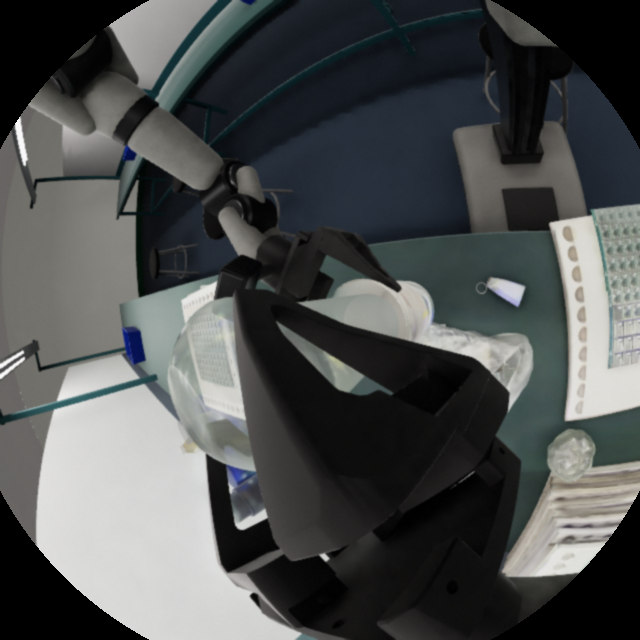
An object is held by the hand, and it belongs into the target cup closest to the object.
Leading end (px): (370, 324)
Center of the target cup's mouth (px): (362, 327)
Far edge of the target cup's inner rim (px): (328, 341)
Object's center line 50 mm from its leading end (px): (338, 340)
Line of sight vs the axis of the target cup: 31 degrees
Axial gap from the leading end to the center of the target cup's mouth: 7.3 mm
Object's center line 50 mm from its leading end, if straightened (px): (337, 337)
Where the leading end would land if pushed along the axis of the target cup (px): (373, 322)

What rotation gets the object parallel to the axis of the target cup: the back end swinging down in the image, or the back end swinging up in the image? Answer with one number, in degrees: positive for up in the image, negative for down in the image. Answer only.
3

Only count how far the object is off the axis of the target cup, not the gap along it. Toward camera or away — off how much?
12.6 mm toward the camera.

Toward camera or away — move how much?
12.6 mm away from the camera.
